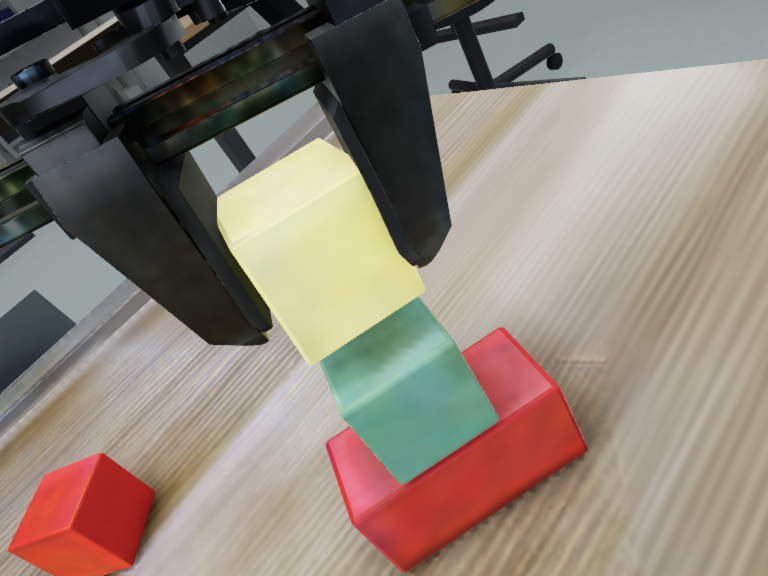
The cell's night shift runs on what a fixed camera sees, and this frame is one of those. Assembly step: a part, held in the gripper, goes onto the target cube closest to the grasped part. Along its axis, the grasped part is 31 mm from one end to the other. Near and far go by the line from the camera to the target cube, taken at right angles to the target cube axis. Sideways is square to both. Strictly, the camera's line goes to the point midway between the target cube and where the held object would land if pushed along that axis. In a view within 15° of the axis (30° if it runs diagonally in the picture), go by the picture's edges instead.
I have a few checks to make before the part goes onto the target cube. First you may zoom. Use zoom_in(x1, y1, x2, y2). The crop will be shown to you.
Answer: zoom_in(160, 150, 540, 530)
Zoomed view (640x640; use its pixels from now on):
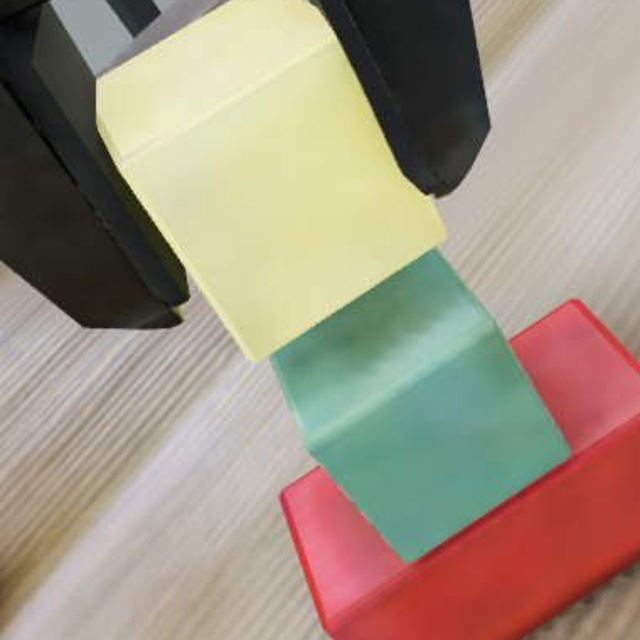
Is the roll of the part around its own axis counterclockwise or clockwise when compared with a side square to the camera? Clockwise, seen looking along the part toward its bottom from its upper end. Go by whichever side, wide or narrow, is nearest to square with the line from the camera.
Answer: counterclockwise
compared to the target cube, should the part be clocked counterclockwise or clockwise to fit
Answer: clockwise
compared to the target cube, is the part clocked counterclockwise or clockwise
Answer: counterclockwise
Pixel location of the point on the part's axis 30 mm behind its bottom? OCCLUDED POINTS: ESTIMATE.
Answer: (204, 64)
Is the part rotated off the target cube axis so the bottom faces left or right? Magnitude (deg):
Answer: left, 5 deg
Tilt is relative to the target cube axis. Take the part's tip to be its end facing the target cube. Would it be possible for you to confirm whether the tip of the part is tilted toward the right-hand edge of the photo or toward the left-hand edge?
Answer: It is tilted toward the left-hand edge.
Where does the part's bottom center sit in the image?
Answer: (313, 253)
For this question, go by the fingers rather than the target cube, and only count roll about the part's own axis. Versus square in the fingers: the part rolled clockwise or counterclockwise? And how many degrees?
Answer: counterclockwise, 10 deg
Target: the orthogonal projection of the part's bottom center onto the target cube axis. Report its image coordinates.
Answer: (322, 264)
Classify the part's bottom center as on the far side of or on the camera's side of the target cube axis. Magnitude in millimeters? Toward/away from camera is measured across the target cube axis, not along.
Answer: far side, 3.4 mm
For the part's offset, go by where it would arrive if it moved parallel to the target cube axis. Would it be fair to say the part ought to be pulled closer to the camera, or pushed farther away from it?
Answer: pulled
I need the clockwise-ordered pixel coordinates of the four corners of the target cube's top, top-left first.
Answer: (252, 323), (413, 216), (496, 320), (303, 450)
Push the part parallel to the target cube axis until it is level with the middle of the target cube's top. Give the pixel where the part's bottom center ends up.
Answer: (354, 310)
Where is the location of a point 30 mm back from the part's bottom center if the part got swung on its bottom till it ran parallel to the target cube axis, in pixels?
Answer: (188, 77)
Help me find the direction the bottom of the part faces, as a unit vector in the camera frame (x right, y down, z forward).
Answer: [0.39, 0.75, 0.54]
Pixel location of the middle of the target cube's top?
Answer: (363, 322)
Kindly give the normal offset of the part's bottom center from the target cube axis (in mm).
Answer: 3.4 mm
